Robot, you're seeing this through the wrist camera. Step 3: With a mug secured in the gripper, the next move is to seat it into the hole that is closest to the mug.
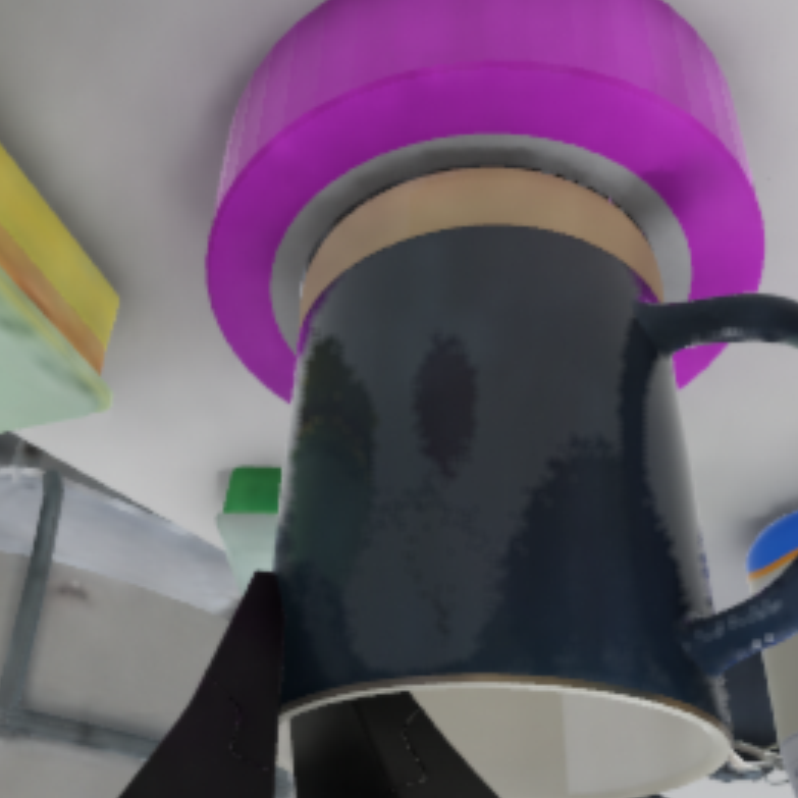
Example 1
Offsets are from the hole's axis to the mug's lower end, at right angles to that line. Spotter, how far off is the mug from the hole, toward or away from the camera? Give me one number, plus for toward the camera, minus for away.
+9 mm
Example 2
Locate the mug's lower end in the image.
x=476, y=296
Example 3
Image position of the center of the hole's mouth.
x=475, y=306
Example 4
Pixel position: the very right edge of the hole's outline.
x=656, y=299
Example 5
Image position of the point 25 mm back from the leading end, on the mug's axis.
x=478, y=385
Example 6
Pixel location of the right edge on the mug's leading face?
x=647, y=288
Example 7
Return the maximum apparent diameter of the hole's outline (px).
358
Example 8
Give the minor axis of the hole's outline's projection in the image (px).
244
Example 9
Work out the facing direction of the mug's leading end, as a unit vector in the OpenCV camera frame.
[0.05, -0.86, 0.51]
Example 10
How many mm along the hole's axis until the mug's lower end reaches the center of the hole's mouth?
5 mm
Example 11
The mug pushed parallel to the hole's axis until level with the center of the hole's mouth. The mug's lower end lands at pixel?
x=476, y=279
